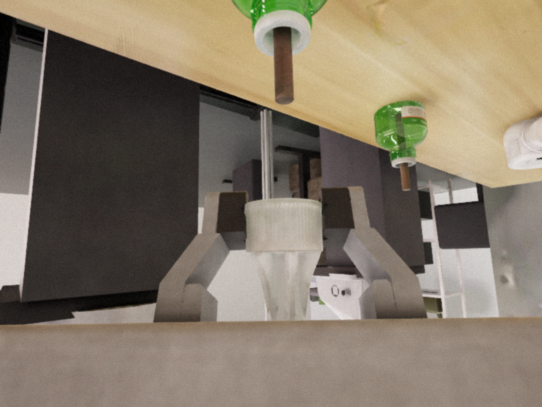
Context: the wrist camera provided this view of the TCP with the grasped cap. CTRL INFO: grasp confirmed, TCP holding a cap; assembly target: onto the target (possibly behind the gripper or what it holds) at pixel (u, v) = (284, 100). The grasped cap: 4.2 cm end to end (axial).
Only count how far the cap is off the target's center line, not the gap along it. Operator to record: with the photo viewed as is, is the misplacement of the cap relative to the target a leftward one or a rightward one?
Leftward

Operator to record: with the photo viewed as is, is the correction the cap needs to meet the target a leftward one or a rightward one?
Rightward

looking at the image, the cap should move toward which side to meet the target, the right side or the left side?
the right side

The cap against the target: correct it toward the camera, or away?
toward the camera

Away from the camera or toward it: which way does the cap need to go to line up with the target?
toward
